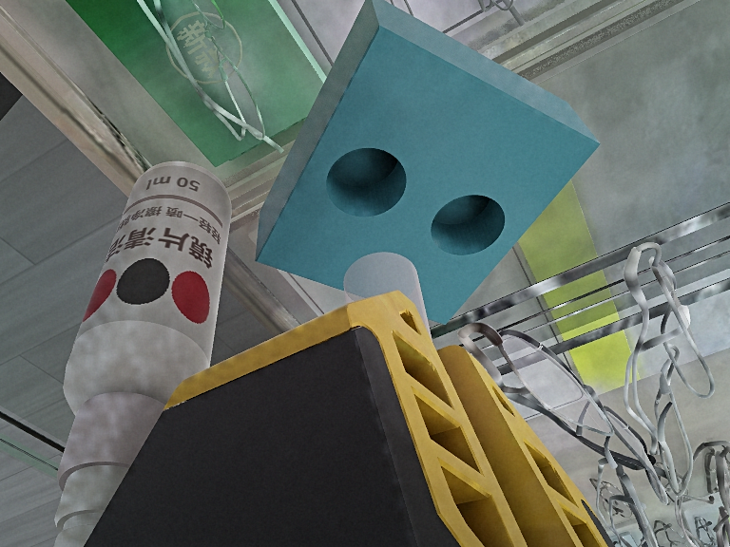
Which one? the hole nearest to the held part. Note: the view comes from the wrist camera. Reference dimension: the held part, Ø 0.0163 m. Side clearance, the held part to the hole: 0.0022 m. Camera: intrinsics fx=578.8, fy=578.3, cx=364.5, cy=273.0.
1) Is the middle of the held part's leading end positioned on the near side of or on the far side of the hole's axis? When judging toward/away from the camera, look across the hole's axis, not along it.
Far side

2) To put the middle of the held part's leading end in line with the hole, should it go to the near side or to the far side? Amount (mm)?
4 mm to the near side
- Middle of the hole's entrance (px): [366, 183]
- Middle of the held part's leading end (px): [380, 281]
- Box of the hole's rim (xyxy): [326, 147, 406, 216]
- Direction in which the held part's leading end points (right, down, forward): [-0.09, -0.65, 0.75]
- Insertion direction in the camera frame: [-0.08, -0.66, 0.75]
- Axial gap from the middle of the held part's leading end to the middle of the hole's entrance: 33 mm
